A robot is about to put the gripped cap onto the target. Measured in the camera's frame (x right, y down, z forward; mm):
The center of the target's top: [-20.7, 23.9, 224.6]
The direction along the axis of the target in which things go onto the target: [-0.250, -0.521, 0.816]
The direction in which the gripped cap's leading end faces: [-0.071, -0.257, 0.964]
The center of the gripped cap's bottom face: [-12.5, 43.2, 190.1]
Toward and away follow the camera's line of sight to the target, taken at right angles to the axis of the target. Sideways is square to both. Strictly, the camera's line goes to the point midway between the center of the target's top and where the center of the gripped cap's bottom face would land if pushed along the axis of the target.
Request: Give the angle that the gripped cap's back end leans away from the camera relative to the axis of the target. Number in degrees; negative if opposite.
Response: -19
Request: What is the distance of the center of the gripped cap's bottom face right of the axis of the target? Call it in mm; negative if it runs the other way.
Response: -1.5
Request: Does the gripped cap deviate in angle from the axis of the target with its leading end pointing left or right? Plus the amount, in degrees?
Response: Right, 7°
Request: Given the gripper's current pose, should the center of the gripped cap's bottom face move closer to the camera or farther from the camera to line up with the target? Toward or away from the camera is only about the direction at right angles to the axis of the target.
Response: Farther
